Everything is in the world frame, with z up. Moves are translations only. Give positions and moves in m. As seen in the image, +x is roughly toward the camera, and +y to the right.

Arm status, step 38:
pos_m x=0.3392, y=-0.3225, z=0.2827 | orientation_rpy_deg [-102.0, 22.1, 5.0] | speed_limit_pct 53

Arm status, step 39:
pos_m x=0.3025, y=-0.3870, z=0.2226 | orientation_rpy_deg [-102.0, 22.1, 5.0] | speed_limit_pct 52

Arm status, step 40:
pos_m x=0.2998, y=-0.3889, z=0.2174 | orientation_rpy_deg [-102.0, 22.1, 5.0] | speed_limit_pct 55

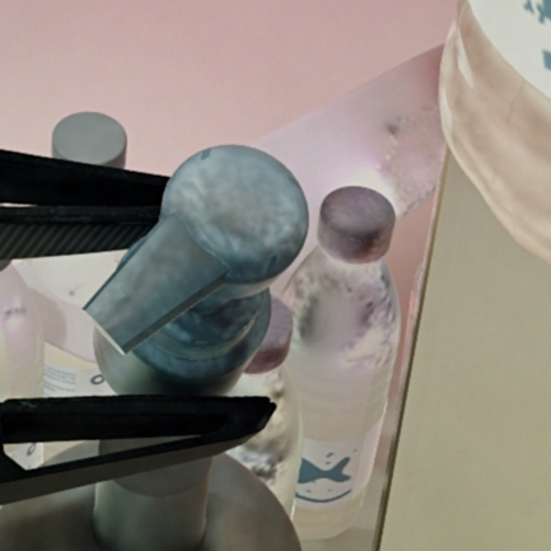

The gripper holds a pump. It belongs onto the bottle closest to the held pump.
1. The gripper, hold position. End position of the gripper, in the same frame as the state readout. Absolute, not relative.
x=0.2998, y=-0.3889, z=0.2174

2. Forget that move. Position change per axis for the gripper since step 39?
x=-0.0027, y=-0.0019, z=-0.0052

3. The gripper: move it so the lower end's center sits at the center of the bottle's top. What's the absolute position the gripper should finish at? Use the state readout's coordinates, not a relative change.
x=0.2963, y=-0.3890, z=0.1788
